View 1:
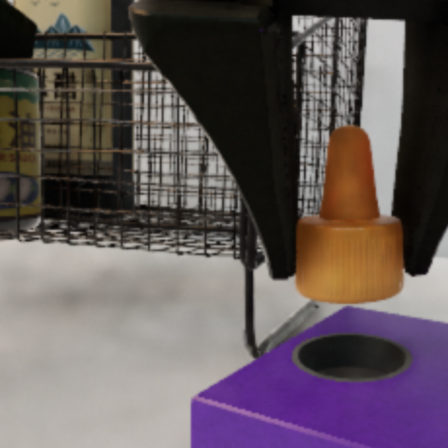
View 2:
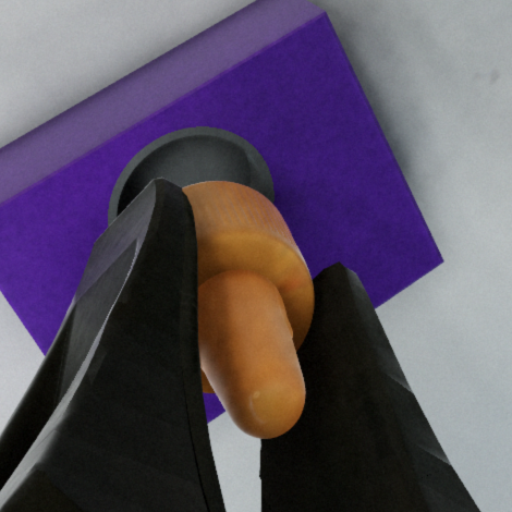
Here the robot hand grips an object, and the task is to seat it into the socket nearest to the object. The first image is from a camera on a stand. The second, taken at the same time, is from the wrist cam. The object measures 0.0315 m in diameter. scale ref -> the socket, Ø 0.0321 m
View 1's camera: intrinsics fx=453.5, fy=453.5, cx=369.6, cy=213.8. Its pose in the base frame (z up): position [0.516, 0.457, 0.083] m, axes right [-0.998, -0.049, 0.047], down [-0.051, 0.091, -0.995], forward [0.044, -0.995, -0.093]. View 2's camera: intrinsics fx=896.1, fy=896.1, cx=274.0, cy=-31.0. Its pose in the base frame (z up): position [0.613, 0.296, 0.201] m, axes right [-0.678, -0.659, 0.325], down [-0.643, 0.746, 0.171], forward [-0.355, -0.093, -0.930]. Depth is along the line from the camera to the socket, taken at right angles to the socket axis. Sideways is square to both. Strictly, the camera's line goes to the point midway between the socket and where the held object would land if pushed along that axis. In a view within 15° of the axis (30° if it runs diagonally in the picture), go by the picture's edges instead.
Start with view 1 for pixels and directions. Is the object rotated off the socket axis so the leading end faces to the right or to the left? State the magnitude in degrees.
right, 3°

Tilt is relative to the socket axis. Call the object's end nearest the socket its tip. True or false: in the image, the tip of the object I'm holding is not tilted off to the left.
True

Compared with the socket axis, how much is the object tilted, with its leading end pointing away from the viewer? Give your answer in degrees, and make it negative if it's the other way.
2

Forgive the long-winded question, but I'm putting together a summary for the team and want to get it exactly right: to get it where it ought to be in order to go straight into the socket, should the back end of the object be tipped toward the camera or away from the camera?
Away

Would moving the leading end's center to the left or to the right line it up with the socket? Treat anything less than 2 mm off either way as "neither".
neither

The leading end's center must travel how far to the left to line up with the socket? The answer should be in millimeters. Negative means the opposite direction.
-1.6

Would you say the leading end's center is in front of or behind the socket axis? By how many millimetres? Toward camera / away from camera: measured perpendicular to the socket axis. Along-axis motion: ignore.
in front, 1.7 mm

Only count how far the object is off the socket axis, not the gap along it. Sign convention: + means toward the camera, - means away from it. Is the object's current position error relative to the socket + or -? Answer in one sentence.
The error is +.
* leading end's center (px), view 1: (349, 286)
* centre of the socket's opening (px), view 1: (352, 354)
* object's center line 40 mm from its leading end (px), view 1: (349, 147)
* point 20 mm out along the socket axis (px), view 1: (355, 288)
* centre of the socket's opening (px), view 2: (193, 208)
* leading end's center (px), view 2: (208, 258)
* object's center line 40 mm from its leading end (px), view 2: (263, 390)
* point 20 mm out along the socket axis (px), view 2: (219, 252)
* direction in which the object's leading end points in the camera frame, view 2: [-0.27, -0.17, 0.95]
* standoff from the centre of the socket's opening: 20.9 mm
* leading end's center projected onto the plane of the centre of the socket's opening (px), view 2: (182, 211)
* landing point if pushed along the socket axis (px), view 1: (346, 356)
